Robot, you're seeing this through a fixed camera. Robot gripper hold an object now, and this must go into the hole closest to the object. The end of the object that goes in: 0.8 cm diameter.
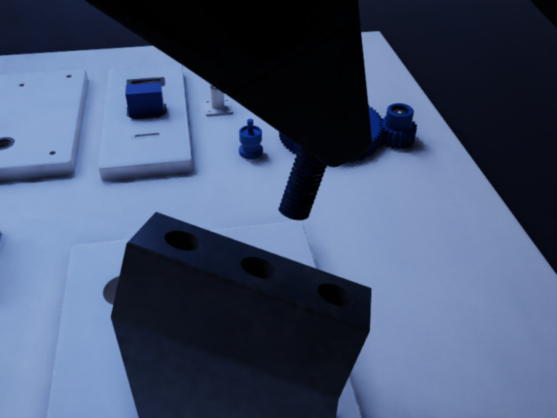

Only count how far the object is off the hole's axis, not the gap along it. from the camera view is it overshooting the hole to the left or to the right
to the right
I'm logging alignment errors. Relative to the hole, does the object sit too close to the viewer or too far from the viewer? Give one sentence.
It sits too close to the viewer.
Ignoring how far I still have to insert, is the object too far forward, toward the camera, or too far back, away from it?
It's too far forward.
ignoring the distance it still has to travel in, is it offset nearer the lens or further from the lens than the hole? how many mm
nearer the lens, 1.2 mm
